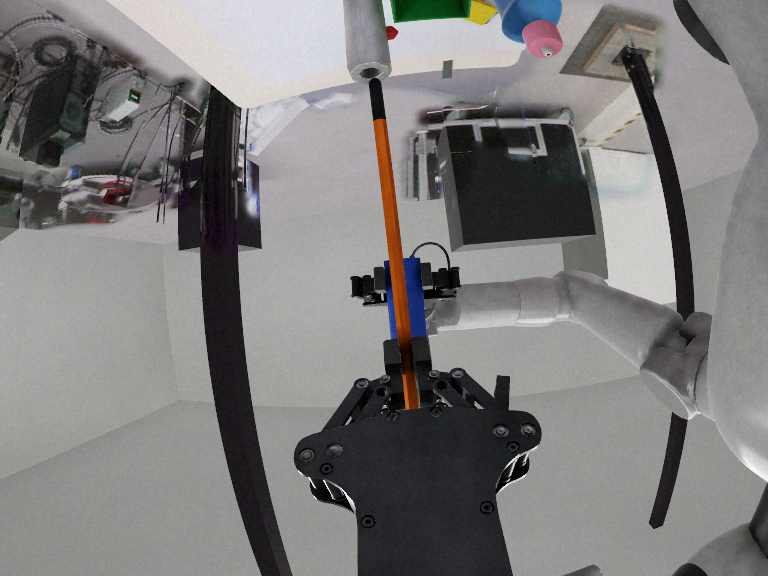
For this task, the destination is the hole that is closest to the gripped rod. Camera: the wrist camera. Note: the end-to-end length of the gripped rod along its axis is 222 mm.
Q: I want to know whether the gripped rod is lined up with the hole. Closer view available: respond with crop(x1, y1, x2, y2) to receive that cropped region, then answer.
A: crop(320, 50, 420, 150)
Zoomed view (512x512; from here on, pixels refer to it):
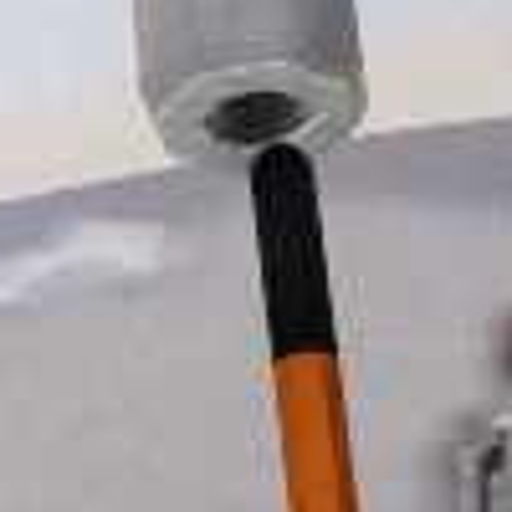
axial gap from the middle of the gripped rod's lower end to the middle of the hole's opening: 3 mm
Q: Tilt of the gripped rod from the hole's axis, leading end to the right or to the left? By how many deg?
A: left, 1 degree
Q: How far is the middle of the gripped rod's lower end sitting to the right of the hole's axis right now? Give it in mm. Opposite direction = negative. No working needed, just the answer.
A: 2
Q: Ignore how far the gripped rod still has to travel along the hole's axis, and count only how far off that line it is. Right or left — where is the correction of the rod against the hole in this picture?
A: Left
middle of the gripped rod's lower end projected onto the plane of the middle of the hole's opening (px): [276, 129]
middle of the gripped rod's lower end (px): [278, 151]
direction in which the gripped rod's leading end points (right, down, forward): [-0.11, -0.99, -0.05]
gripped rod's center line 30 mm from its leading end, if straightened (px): [302, 382]
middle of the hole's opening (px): [258, 122]
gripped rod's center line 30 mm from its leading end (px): [308, 386]
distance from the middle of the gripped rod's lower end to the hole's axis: 3 mm
